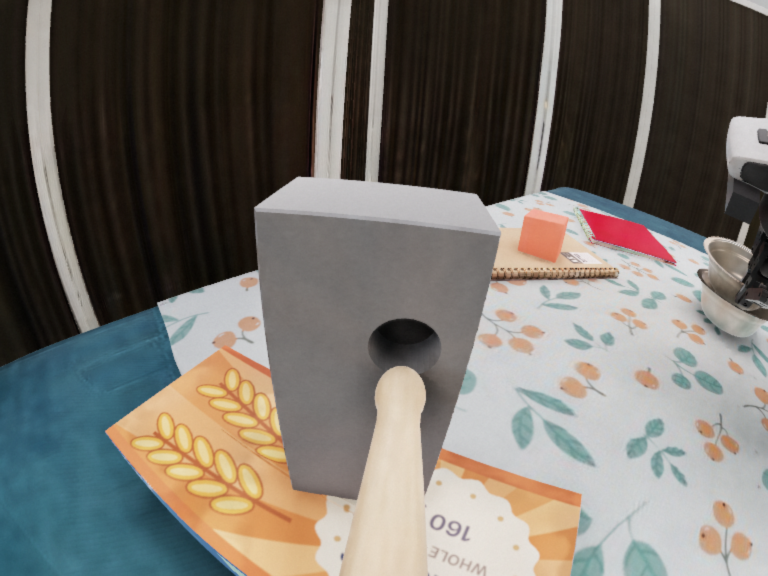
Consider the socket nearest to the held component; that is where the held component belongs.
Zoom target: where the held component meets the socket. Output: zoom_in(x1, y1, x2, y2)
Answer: zoom_in(250, 270, 510, 530)
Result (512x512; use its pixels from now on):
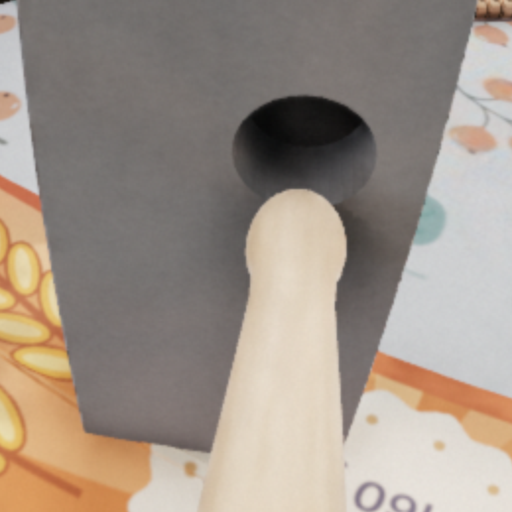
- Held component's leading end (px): (299, 198)
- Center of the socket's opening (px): (304, 155)
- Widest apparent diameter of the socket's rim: 145 px
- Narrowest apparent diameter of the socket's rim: 113 px
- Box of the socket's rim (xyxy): [231, 95, 377, 209]
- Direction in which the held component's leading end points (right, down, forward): [0.09, -0.59, 0.80]
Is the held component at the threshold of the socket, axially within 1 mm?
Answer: Yes
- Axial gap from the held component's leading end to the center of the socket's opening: 0.9 mm
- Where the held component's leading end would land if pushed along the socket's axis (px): (300, 193)
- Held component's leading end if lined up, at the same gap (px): (304, 161)
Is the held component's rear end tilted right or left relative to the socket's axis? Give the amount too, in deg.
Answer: 1 degree left
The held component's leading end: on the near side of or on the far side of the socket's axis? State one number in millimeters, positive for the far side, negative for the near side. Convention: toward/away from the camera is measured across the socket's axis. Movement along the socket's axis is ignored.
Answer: 5.7
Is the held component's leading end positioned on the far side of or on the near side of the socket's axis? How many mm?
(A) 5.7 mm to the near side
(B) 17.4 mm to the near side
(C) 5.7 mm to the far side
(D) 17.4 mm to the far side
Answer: C
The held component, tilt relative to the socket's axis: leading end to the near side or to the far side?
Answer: Near side
